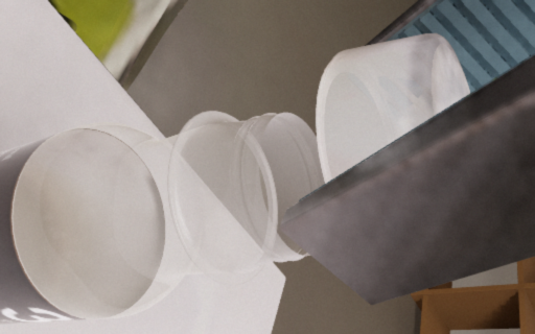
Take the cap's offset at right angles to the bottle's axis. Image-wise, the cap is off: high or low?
High

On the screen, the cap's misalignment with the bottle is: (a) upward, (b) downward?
(a) upward
